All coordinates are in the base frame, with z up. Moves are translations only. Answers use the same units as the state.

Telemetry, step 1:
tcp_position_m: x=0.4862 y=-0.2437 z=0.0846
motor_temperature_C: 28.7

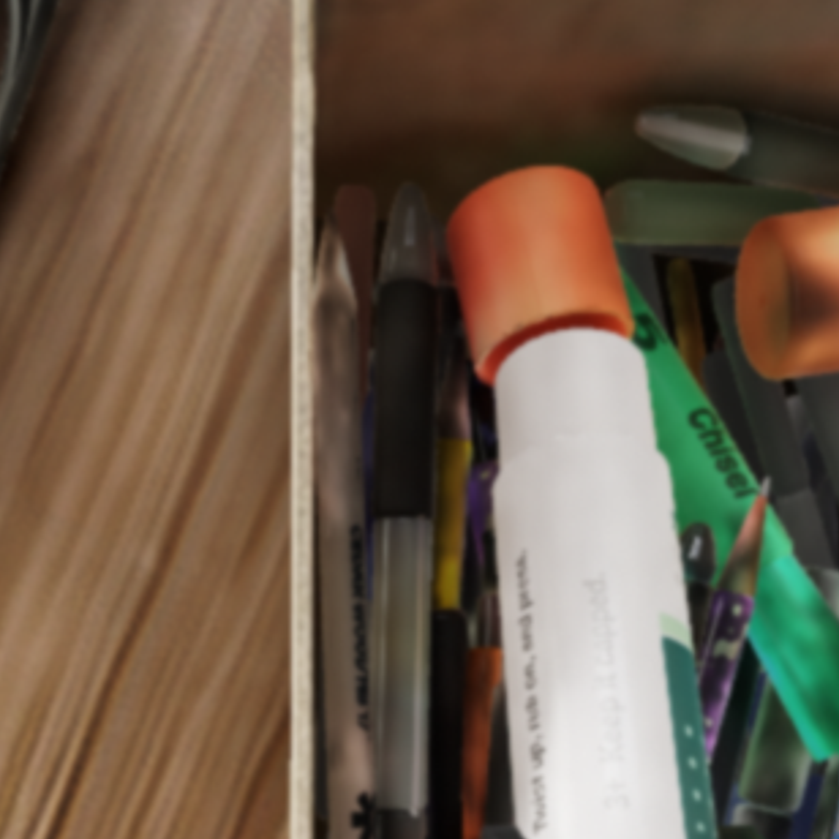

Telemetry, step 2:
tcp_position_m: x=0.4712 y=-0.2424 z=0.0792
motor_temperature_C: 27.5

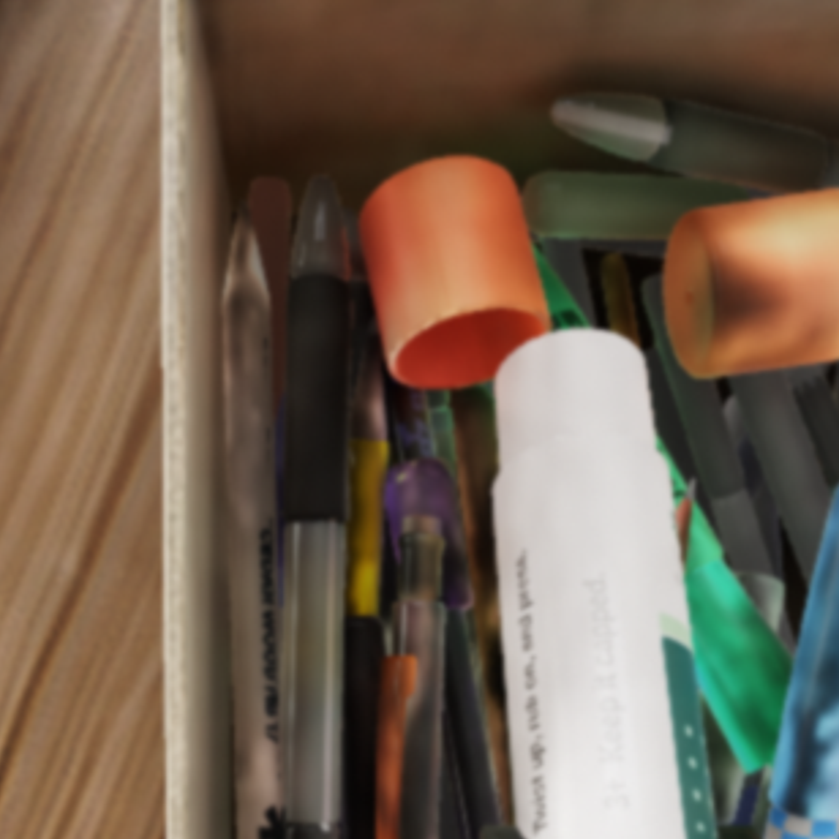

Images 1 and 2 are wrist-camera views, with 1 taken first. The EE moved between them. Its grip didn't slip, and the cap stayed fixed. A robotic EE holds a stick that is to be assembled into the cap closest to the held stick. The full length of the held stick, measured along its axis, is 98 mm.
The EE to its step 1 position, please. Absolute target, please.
x=0.4862 y=-0.2437 z=0.0846
